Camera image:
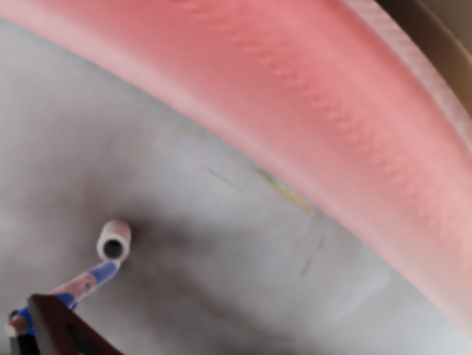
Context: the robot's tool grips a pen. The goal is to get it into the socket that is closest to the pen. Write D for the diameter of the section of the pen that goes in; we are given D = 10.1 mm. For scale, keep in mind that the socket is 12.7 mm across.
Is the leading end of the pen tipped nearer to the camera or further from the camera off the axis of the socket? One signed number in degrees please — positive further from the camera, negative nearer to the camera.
8.0

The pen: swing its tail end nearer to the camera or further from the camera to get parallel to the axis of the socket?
Further

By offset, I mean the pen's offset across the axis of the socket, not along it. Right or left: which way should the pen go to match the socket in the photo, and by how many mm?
Left, 4.9 mm

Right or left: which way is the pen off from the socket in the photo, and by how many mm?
Right, 4.9 mm

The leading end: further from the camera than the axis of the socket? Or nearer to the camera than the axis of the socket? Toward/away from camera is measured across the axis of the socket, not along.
Further

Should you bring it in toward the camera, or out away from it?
In toward the camera

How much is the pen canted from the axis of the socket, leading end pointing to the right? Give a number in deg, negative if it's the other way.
12.7

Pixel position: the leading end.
(117, 263)

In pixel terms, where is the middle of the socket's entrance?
(113, 249)

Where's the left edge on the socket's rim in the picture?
(103, 247)

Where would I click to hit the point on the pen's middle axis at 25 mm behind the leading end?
(107, 270)

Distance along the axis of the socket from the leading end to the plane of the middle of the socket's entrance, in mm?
Hard to tell from this far: about 0 to 21 mm. A closer look would settle it.

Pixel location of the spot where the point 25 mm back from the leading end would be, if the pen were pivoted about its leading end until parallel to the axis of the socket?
(114, 277)

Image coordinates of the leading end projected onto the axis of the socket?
(112, 250)

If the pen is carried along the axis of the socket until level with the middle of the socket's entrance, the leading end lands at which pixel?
(117, 261)

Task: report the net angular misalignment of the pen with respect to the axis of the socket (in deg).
15.0°

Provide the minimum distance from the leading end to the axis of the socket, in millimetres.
9.7 mm
